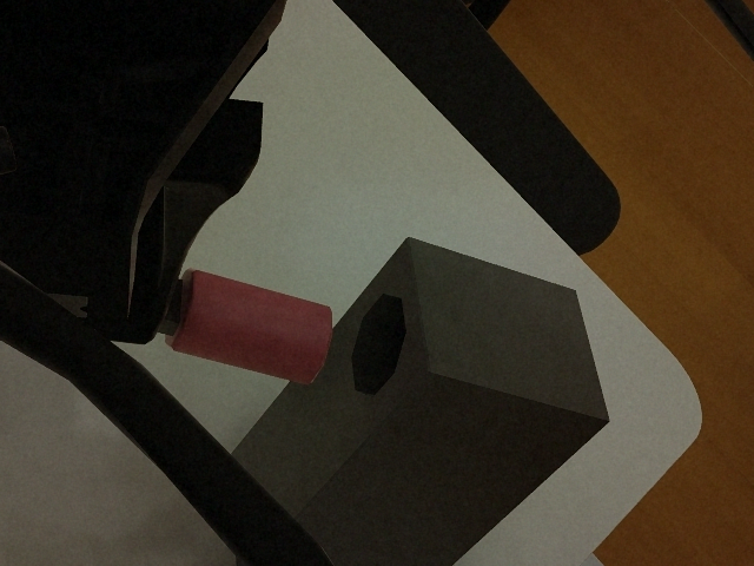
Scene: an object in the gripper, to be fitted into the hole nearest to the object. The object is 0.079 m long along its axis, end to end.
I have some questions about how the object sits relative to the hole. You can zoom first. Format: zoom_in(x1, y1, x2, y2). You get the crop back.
zoom_in(110, 166, 510, 566)
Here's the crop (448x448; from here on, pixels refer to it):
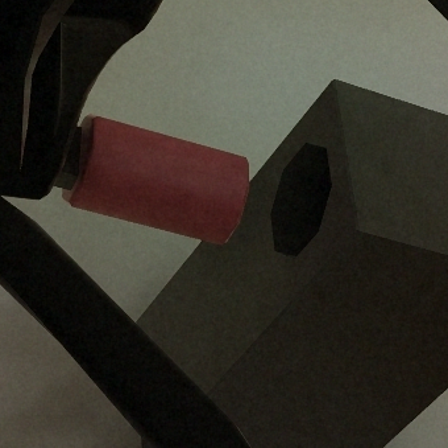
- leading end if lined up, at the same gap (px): (250, 186)
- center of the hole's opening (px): (300, 200)
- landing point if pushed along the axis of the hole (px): (282, 213)

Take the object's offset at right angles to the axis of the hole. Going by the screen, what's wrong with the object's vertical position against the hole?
It's low

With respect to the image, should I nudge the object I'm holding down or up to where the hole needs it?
up
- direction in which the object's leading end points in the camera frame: [0.91, 0.26, 0.33]

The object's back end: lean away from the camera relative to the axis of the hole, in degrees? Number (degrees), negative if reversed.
+7

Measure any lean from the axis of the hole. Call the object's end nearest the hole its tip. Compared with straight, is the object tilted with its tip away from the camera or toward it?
It's tilted with its tip toward the camera.
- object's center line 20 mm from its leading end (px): (144, 176)
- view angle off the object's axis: 72°
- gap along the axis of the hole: 12.0 mm

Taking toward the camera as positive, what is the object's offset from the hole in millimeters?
-6.4 mm

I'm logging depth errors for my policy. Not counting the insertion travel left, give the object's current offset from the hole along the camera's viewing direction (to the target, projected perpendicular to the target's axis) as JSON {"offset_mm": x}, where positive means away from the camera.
{"offset_mm": 6.4}
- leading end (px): (233, 200)
